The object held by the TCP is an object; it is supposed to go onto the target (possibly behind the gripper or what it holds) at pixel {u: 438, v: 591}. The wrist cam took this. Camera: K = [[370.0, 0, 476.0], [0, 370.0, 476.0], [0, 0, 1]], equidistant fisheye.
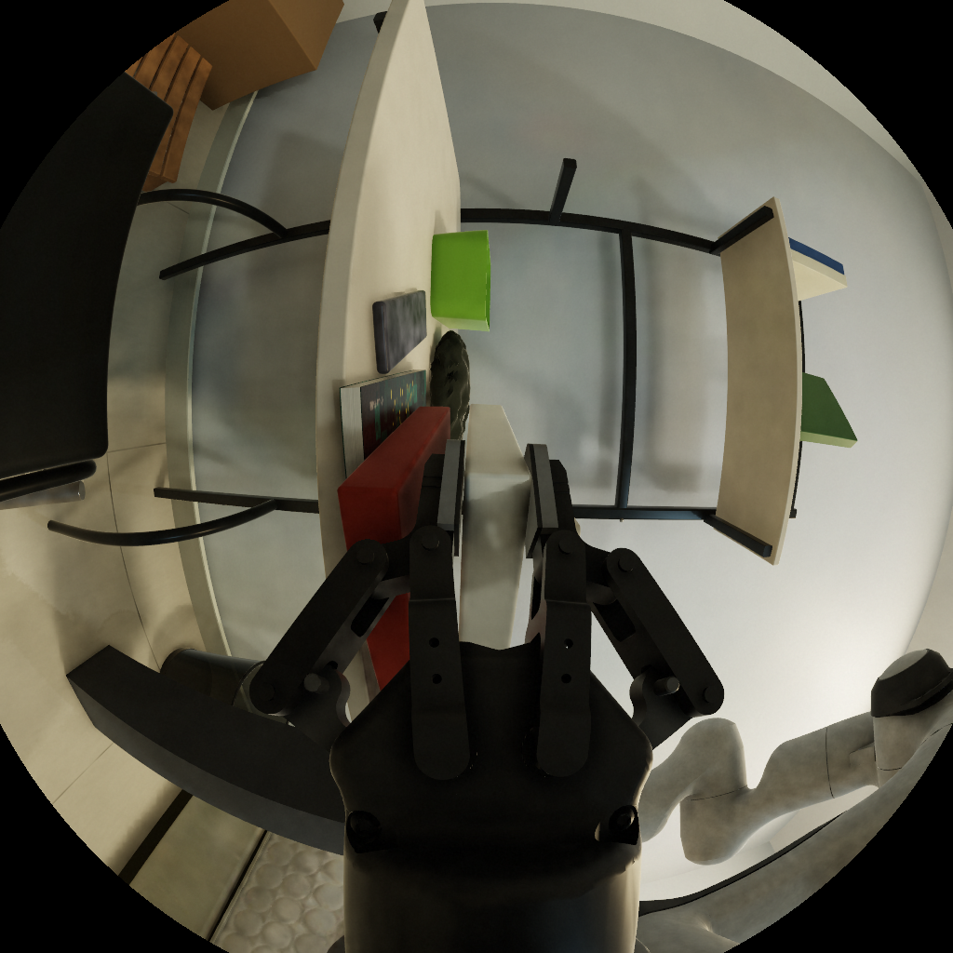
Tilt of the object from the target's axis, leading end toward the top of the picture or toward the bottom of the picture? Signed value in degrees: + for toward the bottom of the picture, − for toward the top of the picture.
1

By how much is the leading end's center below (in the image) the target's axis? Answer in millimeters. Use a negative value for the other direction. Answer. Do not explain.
-5.8

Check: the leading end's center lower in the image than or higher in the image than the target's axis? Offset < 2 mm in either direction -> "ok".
Higher

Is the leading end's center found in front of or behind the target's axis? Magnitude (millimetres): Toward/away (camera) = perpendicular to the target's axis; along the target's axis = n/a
Unclear from this view: somewhere between 21.0 mm in front and 1.0 mm in front. A closer look or another angle would help.

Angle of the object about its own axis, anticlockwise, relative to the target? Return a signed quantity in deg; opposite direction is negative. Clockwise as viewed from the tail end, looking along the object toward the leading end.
-2

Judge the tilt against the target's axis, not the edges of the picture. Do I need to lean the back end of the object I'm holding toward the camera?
Yes.

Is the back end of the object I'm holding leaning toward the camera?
No.

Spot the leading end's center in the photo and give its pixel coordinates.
[461, 584]

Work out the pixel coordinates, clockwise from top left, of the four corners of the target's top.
[450, 406], [454, 625], [432, 762], [397, 490]

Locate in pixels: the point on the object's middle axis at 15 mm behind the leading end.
[485, 585]

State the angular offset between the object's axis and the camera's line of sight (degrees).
90

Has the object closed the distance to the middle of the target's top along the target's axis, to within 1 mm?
No

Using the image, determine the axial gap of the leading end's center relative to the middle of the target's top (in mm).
15.0

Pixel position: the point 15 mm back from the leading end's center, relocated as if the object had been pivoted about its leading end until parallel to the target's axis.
[485, 585]

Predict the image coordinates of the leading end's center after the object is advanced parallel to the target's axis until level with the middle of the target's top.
[437, 582]
